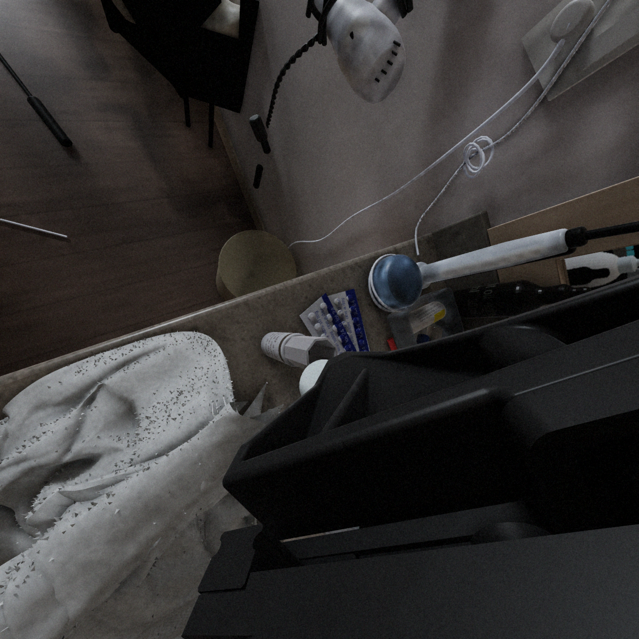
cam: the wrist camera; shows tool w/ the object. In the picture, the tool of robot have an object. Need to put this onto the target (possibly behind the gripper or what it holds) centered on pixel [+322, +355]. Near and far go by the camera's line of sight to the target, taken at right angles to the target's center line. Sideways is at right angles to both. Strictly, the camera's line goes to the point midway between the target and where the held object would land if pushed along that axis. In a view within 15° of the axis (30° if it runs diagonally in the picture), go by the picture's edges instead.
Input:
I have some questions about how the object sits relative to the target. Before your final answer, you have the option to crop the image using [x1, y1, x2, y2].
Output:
[240, 320, 390, 470]
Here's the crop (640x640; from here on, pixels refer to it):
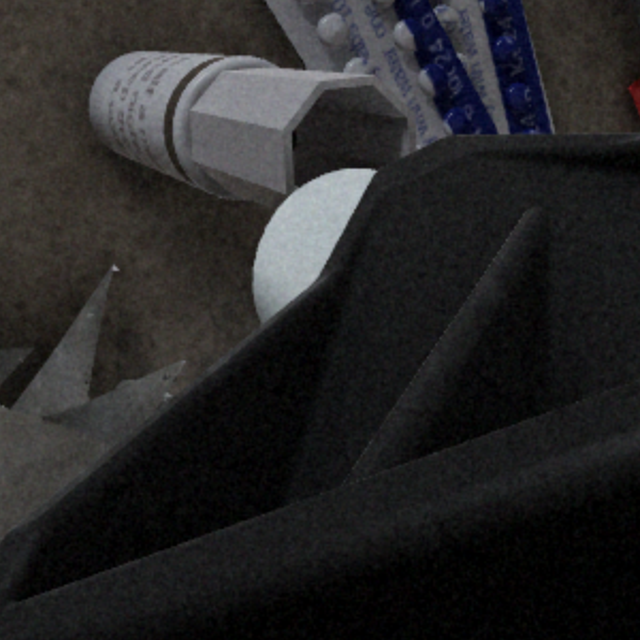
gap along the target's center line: 4 mm
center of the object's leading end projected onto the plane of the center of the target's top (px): (330,262)
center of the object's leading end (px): (343,268)
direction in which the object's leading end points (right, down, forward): [-0.43, 0.03, 0.90]
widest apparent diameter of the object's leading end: 207 px
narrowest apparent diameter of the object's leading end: 175 px
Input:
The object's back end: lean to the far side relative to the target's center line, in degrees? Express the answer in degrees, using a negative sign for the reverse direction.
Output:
-1
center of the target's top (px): (353,152)
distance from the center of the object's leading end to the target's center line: 17 mm
